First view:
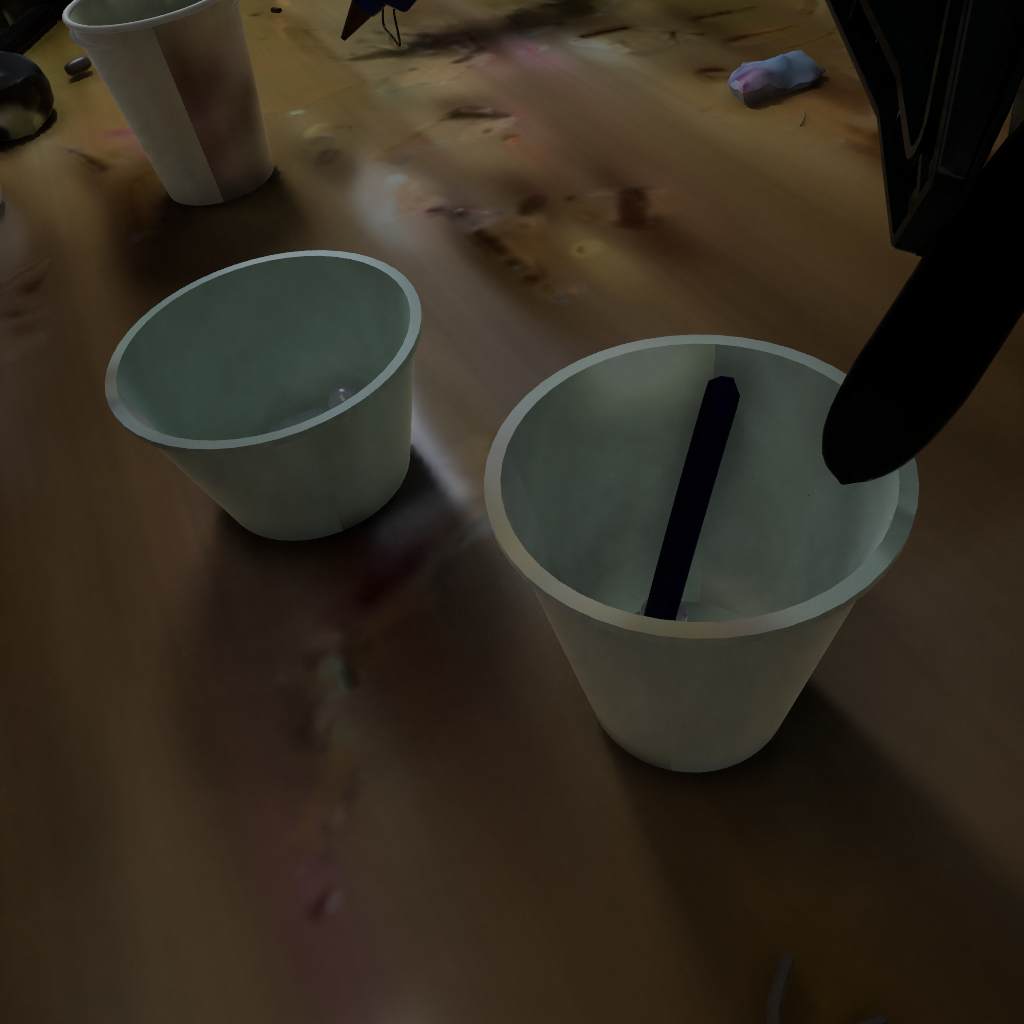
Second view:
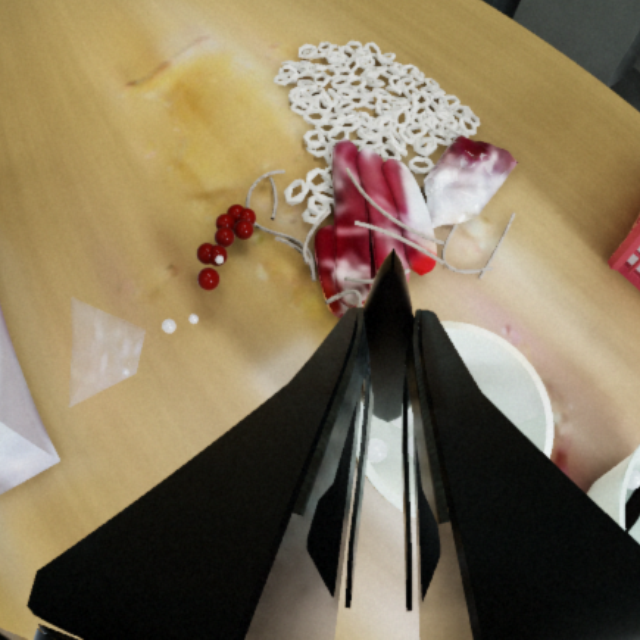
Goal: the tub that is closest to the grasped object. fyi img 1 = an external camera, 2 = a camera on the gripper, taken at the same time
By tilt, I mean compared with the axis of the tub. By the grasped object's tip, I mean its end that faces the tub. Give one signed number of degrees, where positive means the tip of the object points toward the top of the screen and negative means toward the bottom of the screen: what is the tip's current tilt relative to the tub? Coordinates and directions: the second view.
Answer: -8.2

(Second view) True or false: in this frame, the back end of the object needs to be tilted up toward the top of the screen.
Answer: False

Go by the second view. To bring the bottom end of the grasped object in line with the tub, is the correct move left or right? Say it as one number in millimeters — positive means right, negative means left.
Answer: 25

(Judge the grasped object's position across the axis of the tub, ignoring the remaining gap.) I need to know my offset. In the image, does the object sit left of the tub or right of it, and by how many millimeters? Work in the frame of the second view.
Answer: Left of it, 25 mm

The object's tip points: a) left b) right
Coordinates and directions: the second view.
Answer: b

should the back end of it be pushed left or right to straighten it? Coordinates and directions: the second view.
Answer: right
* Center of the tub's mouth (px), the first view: [691, 462]
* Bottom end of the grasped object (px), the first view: [846, 471]
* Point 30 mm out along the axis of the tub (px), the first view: [695, 321]
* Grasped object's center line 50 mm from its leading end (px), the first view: [1000, 236]
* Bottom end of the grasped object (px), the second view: [387, 414]
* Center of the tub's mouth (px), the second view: [459, 418]
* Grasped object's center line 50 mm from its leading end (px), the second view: [387, 332]
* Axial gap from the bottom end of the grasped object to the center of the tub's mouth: 3 mm
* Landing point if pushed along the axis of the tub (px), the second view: [385, 415]
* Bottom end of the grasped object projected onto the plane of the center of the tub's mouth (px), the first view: [843, 483]
